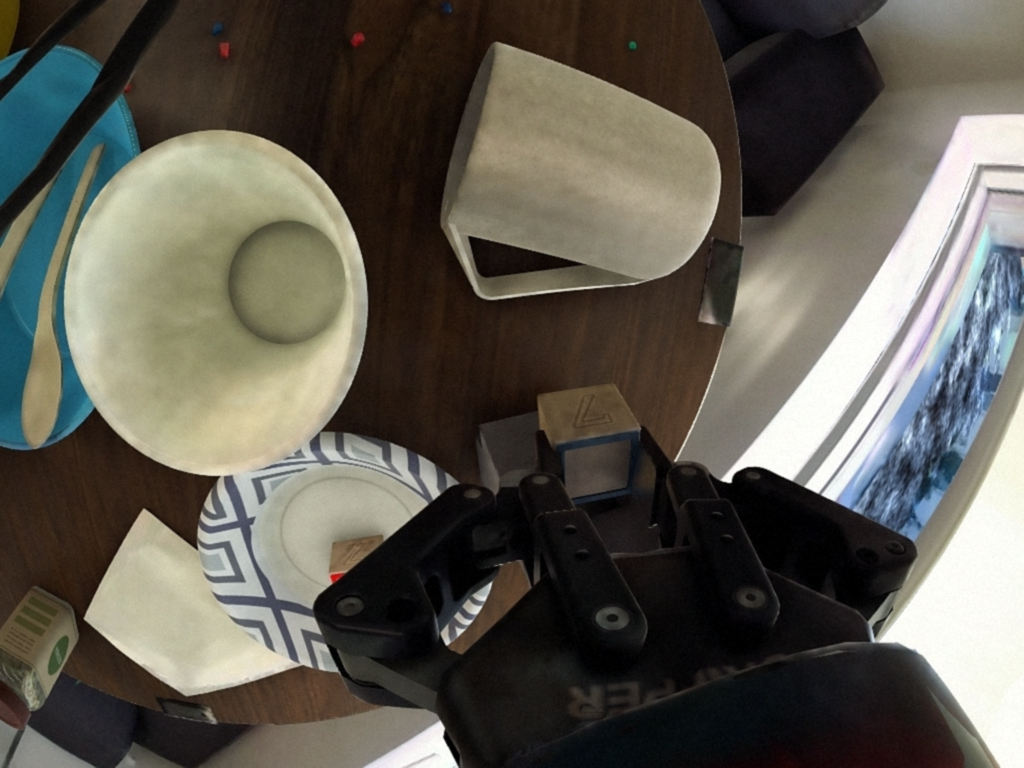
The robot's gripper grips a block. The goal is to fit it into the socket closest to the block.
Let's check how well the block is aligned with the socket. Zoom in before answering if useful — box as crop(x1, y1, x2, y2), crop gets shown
crop(470, 380, 670, 580)
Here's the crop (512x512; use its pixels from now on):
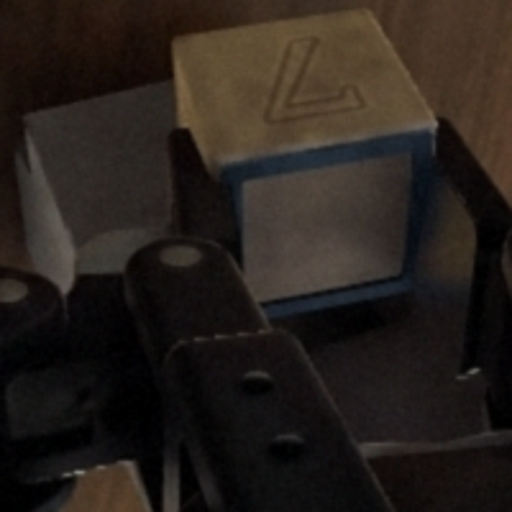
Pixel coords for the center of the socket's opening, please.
x=276, y=273
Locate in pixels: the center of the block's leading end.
x=297, y=242
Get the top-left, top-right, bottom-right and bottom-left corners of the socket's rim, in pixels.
x=143, y=232, x=329, y=181, x=418, y=314, x=211, y=379
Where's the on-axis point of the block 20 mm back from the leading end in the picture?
x=300, y=137
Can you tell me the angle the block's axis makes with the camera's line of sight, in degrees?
47
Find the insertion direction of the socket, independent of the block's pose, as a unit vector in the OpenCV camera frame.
[0.08, 0.84, 0.54]
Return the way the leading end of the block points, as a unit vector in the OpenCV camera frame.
[0.08, 0.85, 0.52]
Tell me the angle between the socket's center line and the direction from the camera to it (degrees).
44
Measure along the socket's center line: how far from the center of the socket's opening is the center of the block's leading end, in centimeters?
0.71 cm
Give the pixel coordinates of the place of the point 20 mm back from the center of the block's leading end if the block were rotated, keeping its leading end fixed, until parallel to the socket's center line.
x=300, y=139
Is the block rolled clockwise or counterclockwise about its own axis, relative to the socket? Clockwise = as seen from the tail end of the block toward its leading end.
Clockwise
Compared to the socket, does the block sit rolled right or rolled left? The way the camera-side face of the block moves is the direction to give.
Left
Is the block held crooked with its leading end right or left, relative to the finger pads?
Right
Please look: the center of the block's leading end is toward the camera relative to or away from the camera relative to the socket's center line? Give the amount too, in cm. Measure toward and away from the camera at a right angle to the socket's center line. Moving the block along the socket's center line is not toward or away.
0.04 cm toward
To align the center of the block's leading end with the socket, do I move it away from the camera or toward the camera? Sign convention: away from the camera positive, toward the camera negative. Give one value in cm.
0.04
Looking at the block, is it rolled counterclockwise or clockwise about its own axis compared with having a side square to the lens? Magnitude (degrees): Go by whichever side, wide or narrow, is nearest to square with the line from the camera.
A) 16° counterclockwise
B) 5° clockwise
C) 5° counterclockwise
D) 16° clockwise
A
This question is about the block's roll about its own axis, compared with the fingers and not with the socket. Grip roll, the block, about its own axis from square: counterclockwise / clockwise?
Counterclockwise
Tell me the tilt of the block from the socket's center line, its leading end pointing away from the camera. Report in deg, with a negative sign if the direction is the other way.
-1
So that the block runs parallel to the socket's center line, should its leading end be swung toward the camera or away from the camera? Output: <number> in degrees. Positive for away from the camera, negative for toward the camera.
1
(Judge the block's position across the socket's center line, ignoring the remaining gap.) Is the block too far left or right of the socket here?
right
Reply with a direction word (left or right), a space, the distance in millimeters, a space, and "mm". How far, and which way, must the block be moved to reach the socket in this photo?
left 3.2 mm
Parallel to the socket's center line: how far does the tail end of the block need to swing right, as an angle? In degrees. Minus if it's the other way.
0
